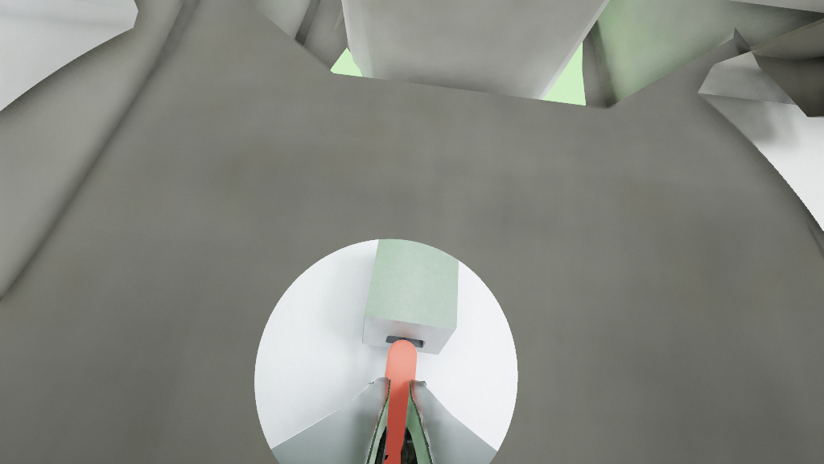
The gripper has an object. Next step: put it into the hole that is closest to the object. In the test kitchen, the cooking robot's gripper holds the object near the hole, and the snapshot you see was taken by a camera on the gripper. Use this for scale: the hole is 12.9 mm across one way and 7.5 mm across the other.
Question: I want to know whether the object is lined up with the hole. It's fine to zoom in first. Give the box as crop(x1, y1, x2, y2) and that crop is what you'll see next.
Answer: crop(290, 274, 480, 464)
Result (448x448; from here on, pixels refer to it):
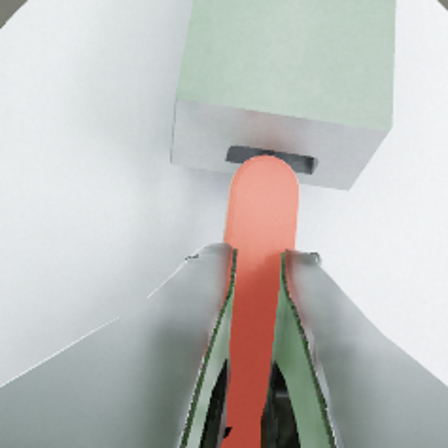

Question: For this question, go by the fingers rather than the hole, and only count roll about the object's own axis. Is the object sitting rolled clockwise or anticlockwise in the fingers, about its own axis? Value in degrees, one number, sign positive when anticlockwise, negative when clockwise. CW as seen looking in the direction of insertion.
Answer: -5

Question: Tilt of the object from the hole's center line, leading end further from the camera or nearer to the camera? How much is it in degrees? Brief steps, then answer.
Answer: If it were straight, the object would be seen about 71° from end-on
It's seen about 82° from end-on
Its rear end leans 82 - 71 = 11° further from the camera, so its leading end points nearer to the camera
Answer: Nearer, 11°

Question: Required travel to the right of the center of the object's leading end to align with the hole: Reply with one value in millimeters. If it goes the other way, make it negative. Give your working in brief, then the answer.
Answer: Leading end at (267, 156), hole at (272, 159)
Gap along the axis ≈ 0.7 mm
Pushed straight in, it lands at (267, 151)
Its miss has a component of 5.0 px to the left
Scale that way ≈ 7.11 px/mm
Offset = 5.0 / 7.11 = 0.7 mm
Answer: 0.7

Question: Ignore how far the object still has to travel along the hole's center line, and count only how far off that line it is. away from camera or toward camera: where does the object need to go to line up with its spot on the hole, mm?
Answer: away from camera, 3.3 mm

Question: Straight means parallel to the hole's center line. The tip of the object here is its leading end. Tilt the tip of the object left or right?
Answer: Right

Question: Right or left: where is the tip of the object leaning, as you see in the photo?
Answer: left
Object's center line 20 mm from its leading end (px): (252, 317)
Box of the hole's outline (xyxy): [225, 144, 321, 174]
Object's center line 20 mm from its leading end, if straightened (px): (248, 314)
